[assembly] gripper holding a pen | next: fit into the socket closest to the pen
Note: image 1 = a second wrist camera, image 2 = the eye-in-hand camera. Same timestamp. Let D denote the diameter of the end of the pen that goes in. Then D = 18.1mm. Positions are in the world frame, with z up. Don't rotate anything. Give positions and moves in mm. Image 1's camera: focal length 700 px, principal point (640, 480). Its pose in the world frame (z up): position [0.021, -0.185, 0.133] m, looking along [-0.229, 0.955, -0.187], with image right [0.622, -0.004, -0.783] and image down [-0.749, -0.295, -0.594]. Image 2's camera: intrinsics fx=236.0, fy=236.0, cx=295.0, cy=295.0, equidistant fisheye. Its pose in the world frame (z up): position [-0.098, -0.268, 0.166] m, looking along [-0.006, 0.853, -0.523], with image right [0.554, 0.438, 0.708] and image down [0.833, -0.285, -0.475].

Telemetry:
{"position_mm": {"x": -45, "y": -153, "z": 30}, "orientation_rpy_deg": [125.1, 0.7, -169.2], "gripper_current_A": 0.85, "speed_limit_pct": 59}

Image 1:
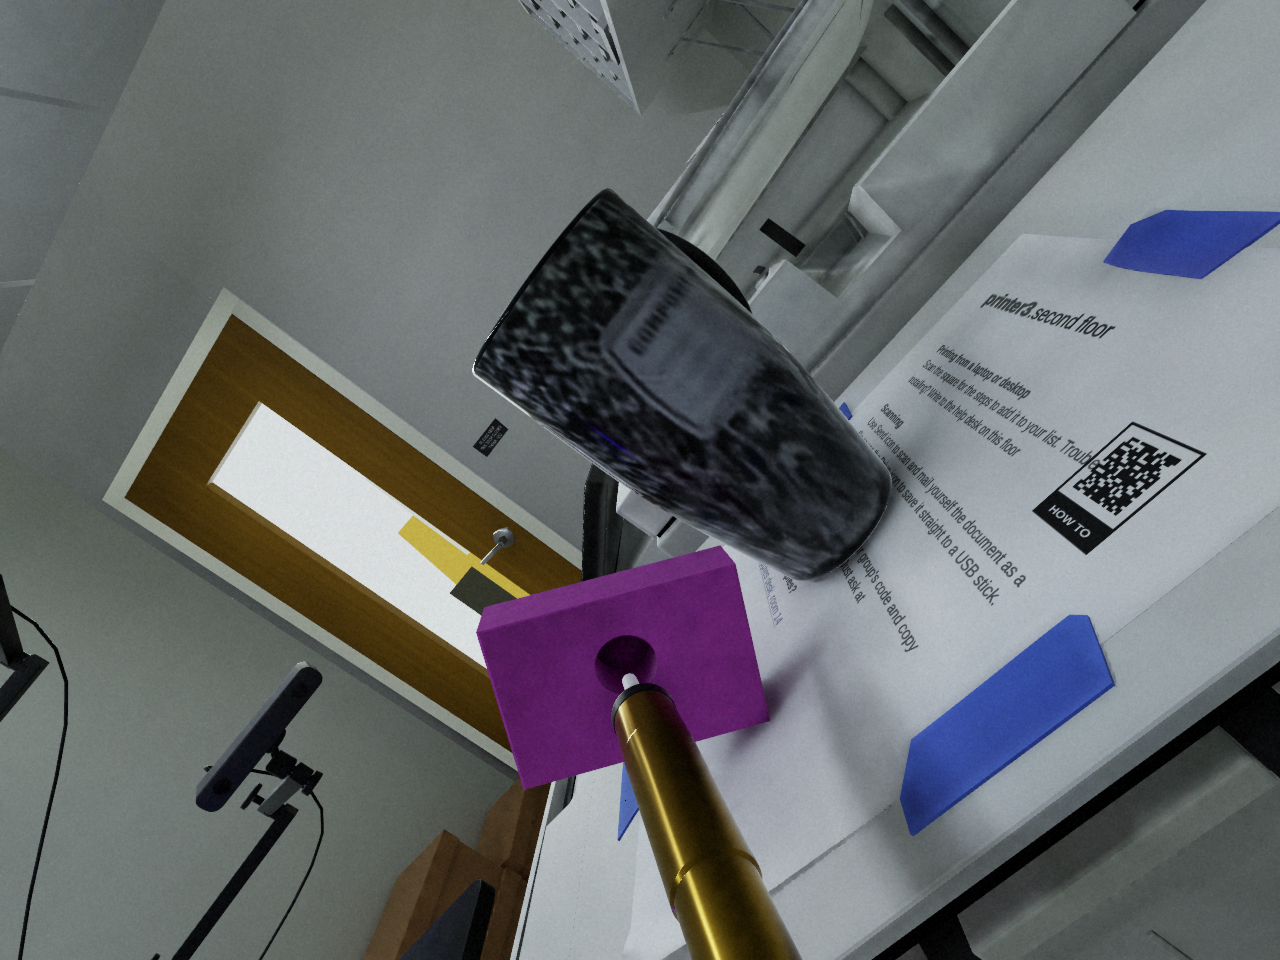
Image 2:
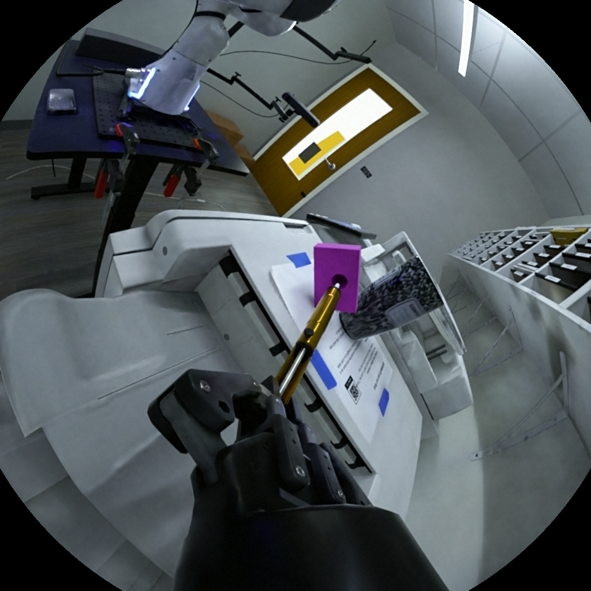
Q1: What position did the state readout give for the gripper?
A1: {"x": -45, "y": -153, "z": 30}
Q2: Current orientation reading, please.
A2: [125.1, 0.7, -169.2]
